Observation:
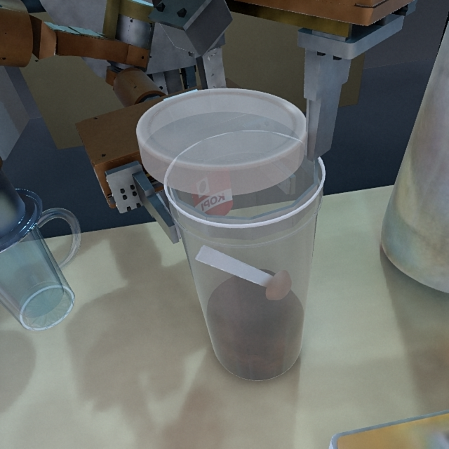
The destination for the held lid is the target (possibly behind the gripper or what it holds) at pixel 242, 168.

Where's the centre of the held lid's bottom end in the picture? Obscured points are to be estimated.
x=222, y=147
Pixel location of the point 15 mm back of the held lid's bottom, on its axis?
x=221, y=124
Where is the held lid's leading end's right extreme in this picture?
x=302, y=143
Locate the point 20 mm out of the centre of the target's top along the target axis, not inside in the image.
x=239, y=139
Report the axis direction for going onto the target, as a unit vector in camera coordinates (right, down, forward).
[0.10, 0.73, 0.68]
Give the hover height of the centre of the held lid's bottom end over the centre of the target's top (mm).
8.3 mm
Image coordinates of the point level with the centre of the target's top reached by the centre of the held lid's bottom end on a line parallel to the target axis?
x=224, y=158
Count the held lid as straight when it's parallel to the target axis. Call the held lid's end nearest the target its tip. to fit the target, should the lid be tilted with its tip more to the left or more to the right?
right
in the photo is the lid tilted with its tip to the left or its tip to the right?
left
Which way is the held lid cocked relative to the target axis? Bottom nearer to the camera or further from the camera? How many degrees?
Nearer, 1.4°
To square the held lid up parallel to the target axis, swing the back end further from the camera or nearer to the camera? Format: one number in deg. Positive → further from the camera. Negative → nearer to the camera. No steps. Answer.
-1.4
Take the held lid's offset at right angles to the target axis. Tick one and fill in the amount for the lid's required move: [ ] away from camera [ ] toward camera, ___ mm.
Toward camera, 12.9 mm
